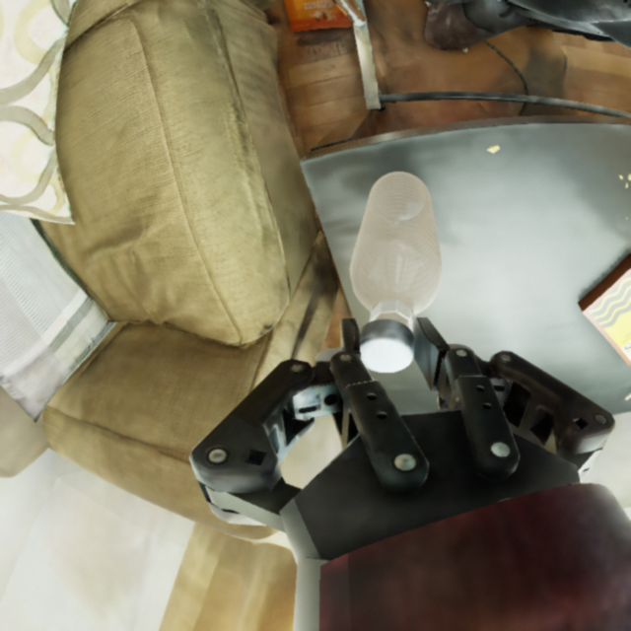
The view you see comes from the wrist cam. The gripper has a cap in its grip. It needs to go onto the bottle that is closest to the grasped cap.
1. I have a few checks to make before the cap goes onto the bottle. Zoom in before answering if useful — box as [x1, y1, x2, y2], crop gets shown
[340, 280, 440, 380]
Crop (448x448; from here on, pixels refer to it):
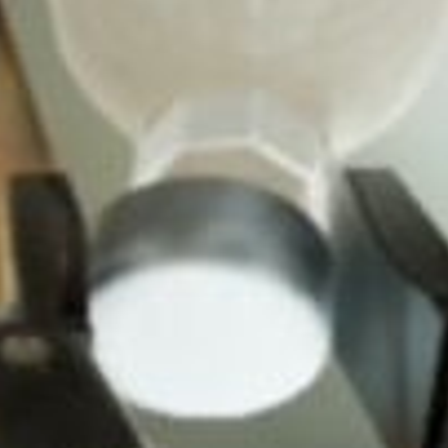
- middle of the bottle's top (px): x=228, y=210
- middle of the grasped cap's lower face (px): x=206, y=261
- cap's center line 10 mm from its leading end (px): x=200, y=327
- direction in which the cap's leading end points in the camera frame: [0.21, -0.71, 0.68]
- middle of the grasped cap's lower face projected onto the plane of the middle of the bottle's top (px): x=211, y=210
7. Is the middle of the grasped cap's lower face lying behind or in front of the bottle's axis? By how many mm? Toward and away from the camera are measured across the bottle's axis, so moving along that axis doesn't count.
behind, 0.1 mm
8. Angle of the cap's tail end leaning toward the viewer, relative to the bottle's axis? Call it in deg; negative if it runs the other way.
-4
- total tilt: 4°
